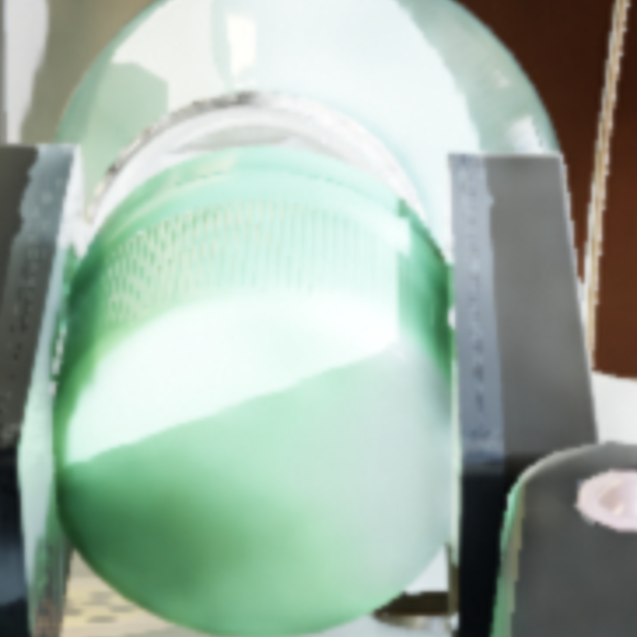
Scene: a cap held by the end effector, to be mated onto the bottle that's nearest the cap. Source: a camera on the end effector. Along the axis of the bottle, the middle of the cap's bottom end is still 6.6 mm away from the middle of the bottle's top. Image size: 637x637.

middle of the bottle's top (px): [232, 294]
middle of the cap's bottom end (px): [265, 314]
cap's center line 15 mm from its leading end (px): [256, 443]
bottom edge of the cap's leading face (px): [269, 473]
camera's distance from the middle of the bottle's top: 17.8 cm
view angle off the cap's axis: 31.2 deg
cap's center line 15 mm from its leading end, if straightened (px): [244, 341]
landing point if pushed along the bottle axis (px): [273, 303]
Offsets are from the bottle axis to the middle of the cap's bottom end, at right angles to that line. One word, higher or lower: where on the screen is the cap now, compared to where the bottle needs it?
lower
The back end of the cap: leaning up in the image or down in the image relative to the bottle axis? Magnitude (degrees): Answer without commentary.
down, 24.9 deg
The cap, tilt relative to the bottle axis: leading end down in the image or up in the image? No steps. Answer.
up
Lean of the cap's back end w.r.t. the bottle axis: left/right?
right
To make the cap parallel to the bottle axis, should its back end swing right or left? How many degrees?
left, 2.3 deg
